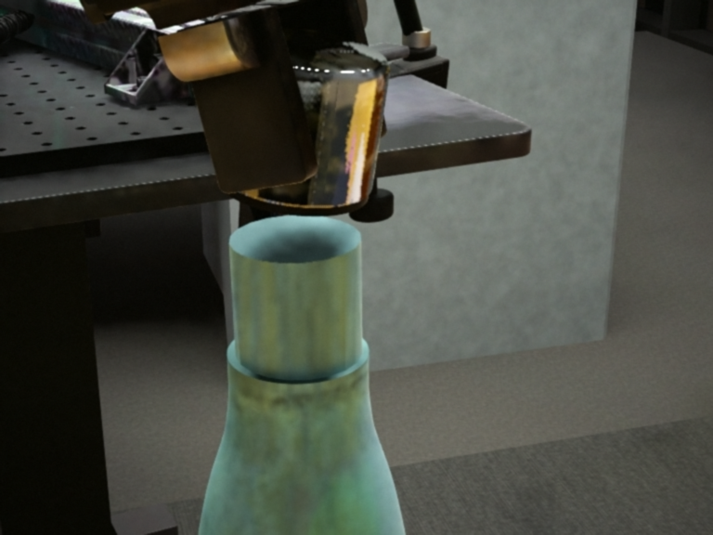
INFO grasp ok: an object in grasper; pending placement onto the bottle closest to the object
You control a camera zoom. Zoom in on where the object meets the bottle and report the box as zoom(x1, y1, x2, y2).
zoom(40, 0, 440, 400)
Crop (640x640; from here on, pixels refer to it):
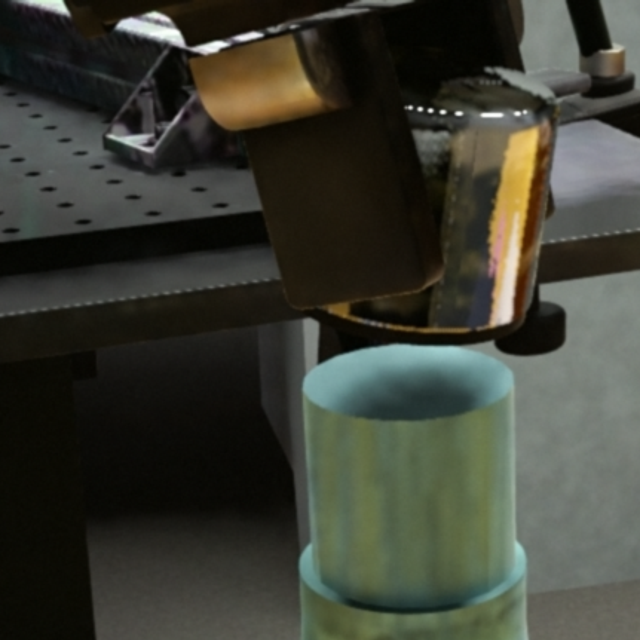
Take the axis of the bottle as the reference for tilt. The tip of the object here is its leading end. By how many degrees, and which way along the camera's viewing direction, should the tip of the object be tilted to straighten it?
3° toward the camera
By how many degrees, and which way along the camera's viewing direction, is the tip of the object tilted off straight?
3° away from the camera
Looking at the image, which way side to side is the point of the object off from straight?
Left
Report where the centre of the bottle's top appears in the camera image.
(408,379)
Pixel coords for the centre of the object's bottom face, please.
(404,300)
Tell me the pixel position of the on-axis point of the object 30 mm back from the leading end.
(426,104)
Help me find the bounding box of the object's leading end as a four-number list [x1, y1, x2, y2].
[283, 256, 525, 348]
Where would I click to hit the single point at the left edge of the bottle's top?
(301,381)
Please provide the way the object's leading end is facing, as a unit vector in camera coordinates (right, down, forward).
[-0.12, 0.90, 0.42]
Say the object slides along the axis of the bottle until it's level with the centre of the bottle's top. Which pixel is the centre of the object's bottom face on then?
(406,379)
